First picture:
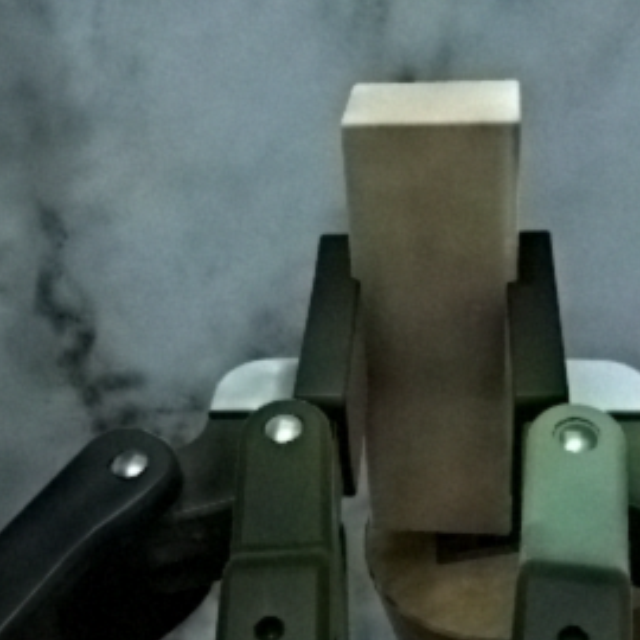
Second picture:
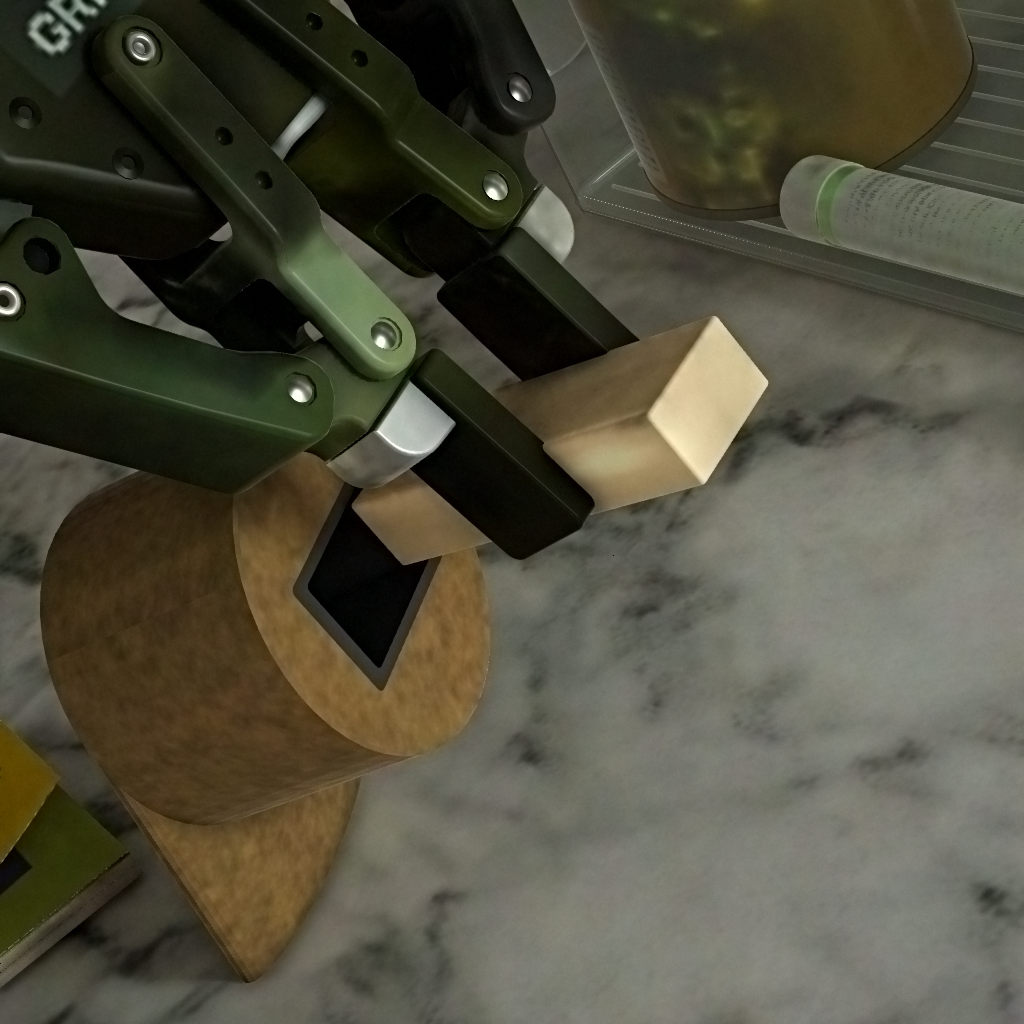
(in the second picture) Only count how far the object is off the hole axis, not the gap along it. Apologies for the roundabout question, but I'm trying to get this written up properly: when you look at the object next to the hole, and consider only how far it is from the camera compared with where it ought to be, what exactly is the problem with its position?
It's too far from the camera
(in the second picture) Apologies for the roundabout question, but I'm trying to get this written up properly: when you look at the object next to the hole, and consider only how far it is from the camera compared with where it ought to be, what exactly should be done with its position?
Move it closer to the camera
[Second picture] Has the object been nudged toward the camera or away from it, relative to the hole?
Away from it
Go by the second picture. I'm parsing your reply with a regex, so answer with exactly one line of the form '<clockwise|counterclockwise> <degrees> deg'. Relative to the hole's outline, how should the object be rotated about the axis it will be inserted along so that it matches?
counterclockwise 2 deg
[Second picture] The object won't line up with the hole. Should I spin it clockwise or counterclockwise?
Spin it 2° counterclockwise.
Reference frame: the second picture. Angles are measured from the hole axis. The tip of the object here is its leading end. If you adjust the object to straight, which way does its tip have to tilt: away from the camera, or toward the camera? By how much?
Toward the camera, 15 degrees
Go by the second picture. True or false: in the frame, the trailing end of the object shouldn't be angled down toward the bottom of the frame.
True
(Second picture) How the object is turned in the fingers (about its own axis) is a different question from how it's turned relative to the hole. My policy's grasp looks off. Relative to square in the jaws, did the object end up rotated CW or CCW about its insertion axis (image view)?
CW
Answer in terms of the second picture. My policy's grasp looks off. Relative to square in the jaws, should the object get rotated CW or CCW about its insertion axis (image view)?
CCW
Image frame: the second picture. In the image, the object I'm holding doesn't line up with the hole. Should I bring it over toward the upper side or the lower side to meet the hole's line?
lower
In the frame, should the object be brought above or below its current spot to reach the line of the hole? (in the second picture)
Below
